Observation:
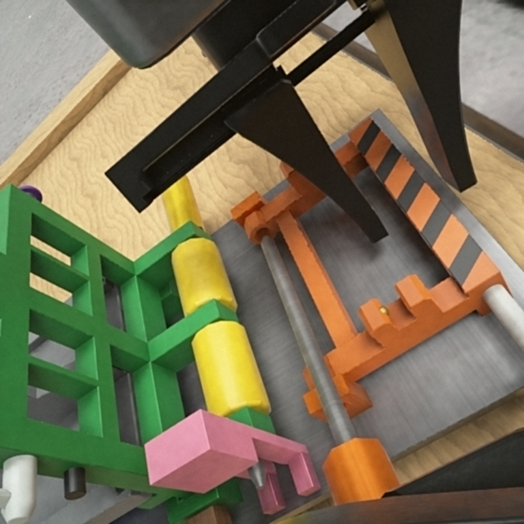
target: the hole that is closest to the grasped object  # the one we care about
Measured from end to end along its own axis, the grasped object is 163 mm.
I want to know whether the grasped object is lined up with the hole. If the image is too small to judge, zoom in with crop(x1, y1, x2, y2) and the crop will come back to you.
crop(220, 200, 320, 300)
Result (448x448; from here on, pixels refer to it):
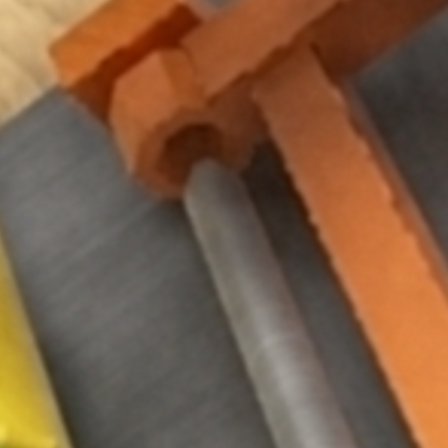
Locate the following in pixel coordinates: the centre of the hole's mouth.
(195, 152)
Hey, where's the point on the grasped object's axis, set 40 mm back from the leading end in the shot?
(297, 399)
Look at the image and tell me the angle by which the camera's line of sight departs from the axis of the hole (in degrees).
47 degrees
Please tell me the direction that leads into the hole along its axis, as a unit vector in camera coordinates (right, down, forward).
[-0.29, -0.70, 0.65]
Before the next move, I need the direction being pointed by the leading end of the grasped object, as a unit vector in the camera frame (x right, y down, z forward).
[-0.19, -0.54, 0.82]
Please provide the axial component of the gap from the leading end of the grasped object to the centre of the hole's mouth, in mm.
5 mm
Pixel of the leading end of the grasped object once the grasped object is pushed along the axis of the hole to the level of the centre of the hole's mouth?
(190, 137)
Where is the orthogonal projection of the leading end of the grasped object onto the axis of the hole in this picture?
(208, 184)
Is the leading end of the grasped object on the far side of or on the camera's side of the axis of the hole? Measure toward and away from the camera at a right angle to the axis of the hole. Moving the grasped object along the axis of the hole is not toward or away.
Camera's side
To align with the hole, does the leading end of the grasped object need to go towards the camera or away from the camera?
Away
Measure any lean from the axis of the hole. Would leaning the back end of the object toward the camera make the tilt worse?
Yes
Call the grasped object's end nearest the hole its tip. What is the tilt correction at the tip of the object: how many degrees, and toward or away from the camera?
15° toward the camera
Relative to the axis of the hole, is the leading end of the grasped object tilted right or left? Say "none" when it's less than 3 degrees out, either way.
none
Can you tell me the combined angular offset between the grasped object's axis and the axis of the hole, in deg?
15 degrees
